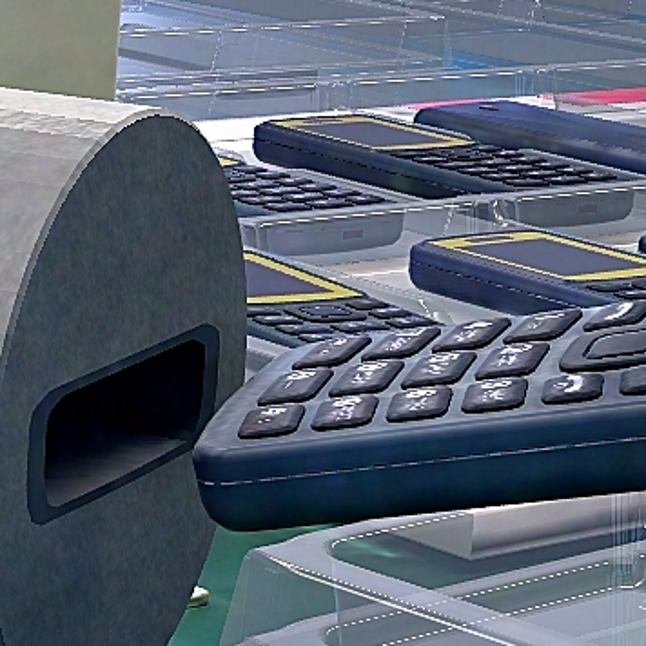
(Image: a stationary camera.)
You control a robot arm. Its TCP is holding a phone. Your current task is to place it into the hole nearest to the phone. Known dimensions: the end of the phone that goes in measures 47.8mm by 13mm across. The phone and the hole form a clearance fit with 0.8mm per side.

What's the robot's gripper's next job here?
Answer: Tilt the phone's back end 15° toward the bottom of the picture, pivoting on its leading end. Roll it 7° clockwise, as seen from its back end. Then push it straight in.
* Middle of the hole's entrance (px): (127, 420)
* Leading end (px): (228, 437)
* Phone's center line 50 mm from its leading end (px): (611, 393)
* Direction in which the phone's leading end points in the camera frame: [-0.92, 0.10, 0.37]
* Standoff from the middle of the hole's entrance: 14 mm
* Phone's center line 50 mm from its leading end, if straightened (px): (604, 500)
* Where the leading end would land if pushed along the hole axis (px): (127, 420)
